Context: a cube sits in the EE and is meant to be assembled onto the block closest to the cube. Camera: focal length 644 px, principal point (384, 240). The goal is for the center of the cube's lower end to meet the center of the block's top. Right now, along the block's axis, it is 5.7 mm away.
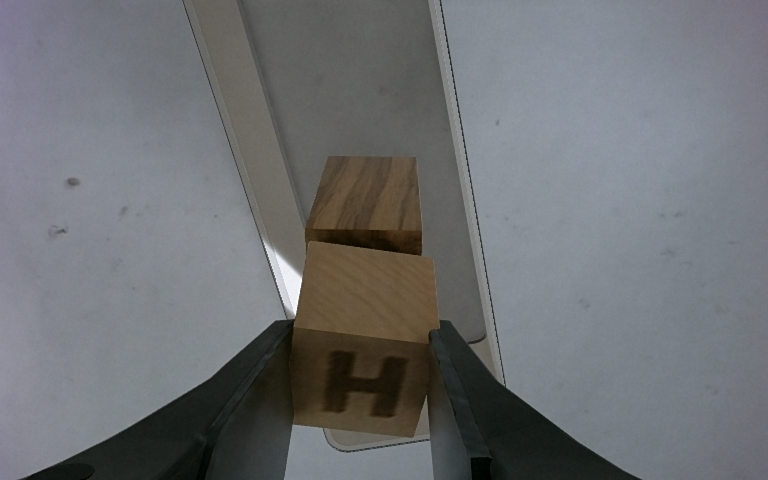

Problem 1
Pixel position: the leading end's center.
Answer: (362, 295)
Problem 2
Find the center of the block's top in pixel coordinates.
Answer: (363, 281)
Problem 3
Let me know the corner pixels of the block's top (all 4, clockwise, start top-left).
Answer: (303, 228), (423, 230), (419, 331), (308, 329)
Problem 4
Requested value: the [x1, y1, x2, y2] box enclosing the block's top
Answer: [303, 228, 423, 331]
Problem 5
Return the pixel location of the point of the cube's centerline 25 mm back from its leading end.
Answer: (358, 371)
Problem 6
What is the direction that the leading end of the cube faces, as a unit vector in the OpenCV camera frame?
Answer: [0.01, -0.58, 0.82]
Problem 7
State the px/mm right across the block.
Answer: 3.9
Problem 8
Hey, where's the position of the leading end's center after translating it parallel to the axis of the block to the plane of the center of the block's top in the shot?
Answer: (364, 284)
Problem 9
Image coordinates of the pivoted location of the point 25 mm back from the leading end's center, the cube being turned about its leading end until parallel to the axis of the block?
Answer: (356, 355)
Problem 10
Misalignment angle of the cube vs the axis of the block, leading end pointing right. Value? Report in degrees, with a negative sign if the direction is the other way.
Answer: -2
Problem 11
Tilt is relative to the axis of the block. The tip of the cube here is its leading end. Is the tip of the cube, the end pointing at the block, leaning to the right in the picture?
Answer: No
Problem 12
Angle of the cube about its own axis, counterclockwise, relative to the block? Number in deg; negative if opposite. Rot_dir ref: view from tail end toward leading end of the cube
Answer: -9
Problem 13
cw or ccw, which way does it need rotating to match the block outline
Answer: ccw
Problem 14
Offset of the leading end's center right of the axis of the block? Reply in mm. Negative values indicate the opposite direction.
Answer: 0.1
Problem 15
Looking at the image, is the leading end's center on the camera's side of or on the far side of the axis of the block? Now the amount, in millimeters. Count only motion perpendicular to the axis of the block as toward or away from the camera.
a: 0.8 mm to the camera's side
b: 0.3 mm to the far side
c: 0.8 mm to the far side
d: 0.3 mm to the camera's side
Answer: c
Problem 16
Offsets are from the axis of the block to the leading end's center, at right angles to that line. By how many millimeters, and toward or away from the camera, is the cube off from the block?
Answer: 0.8 mm away from the camera.
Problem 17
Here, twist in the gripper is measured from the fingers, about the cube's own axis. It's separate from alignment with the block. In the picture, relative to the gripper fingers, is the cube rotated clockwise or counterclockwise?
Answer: It's rotated clockwise.
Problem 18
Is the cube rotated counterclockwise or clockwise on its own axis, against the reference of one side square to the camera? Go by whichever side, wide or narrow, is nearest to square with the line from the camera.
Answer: Clockwise
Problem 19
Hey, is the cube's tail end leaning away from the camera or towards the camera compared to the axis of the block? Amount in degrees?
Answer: Away, 10 degrees
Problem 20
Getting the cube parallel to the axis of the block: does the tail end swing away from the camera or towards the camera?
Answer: Towards
